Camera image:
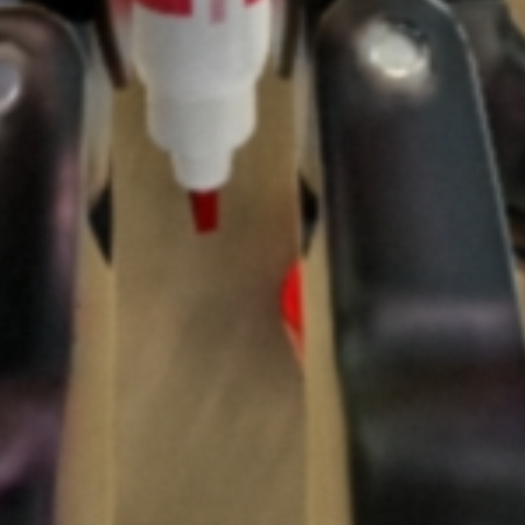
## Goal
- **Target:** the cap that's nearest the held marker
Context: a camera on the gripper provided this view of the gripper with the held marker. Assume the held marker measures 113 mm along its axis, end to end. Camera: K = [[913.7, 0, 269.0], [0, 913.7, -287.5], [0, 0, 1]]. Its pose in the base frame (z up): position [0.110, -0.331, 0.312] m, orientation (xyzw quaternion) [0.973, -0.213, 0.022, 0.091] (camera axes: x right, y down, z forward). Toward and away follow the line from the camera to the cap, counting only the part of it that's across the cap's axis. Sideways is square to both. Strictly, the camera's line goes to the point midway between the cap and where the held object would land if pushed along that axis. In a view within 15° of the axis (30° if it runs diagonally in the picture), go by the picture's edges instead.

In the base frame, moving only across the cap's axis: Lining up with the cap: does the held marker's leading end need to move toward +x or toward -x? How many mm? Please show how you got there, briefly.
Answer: Move to the right ≈ 10.8 mm, along [0.96, 0.00, -0.26]
Move further from the camera ≈ 2.0 mm, along [-0.26, 0.00, -0.96]
x: 10.8 × 0.96 + 2.0 × -0.26 = 9.8 mm
Final answer: 9.8 mm +x
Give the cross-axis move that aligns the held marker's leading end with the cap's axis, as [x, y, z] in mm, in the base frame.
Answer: [9.8, 0.0, -4.8]
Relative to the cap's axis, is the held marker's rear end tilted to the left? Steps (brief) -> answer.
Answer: Leading end at [205, 225]
20 mm back along its center line: [202, 73]
If it were straight, that would be at [133, 92]
The difference has a component of 70.0 px to the right
At about 8.76 px/mm, that's 70.0 / 8.76 = 8.0 mm
Its rear end leans asin(8.0 / 20) = 24° that way, so its leading end points to the left
Final answer: No
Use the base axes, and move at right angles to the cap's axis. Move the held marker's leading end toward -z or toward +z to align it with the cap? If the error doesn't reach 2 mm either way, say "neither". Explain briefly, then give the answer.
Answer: Move to the right ≈ 10.8 mm, along [0.96, 0.00, -0.26]
Move further from the camera ≈ 2.0 mm, along [-0.26, 0.00, -0.96]
z: 10.8 × -0.26 + 2.0 × -0.96 = -4.7 mm
Final answer: -z
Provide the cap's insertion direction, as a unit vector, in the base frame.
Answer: [0.00, -1.00, 0.00]
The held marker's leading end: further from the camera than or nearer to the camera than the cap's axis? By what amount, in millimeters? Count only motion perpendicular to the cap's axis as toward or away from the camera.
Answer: 2.0 mm nearer
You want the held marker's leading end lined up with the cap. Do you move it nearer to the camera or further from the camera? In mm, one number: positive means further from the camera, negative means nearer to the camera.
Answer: 2.0
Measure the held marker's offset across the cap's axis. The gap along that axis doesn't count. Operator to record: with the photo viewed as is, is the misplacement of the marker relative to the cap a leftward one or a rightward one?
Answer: Leftward
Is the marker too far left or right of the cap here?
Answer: left
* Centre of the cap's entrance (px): [333, 281]
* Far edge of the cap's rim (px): [314, 249]
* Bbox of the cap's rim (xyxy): [285, 237, 382, 330]
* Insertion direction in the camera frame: [0.41, 0.89, 0.19]
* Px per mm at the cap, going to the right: 7.9
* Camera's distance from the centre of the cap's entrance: 14.2 cm
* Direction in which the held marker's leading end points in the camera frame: [0.01, 0.99, 0.14]
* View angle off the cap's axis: 49 degrees
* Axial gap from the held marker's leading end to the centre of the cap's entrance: 18.9 mm
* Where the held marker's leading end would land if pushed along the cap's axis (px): [268, 343]
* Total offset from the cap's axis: 10.9 mm
